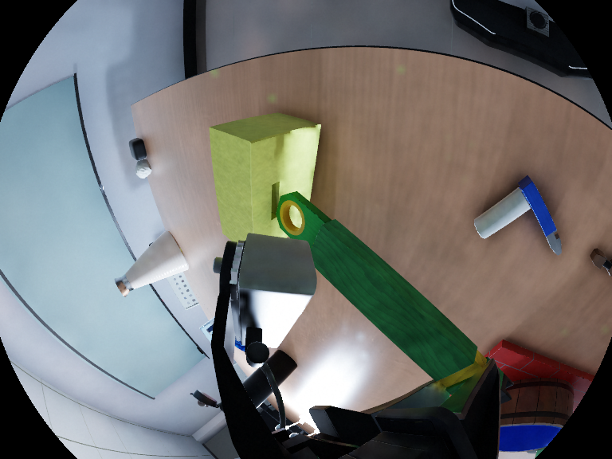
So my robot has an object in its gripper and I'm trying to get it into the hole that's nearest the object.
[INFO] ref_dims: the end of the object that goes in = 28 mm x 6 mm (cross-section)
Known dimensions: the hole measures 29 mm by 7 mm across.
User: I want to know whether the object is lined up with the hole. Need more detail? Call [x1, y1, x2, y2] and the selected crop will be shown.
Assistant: [230, 150, 420, 340]
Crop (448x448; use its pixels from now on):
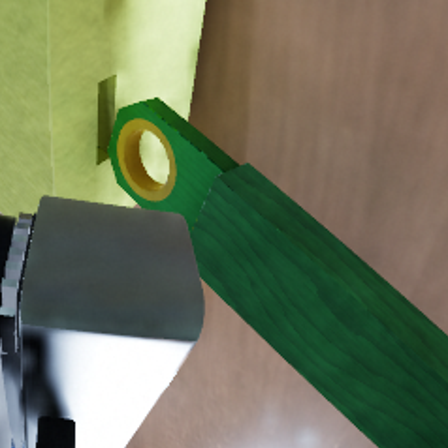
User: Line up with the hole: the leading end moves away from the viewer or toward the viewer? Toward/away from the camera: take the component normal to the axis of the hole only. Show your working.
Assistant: Leading end at (120, 127), hole at (106, 121)
Gap along the axis ≈ 7.2 mm
Pushed straight in, it lands at (101, 116)
Its miss has a component of 6.1 px toward the viewer
Scale that way ≈ 2.02 px/mm
Offset = 6.1 / 2.02 = 3.0 mm
Answer: away
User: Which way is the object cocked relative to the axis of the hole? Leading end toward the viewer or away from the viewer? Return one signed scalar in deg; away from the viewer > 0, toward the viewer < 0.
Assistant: 1
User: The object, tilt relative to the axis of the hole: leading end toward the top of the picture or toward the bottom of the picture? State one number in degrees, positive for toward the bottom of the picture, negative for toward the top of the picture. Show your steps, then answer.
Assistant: Leading end at (120, 127)
50 mm back along its center line: (253, 249)
If it were straight, that would be at (276, 219)
The difference has a component of 37.0 px toward the bottom of the picture
At about 4.26 px/mm, that's 37.0 / 4.26 = 8.7 mm
Its back end leans asin(8.7 / 50) = 10° that way, so its leading end points toward the top of the picture
Answer: -10
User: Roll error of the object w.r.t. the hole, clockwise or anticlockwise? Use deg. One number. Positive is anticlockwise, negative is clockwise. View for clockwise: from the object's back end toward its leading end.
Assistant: -8
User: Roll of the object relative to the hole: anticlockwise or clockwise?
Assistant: clockwise
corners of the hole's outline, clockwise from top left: (98, 82), (116, 73), (112, 156), (96, 166)
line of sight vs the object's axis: 56°
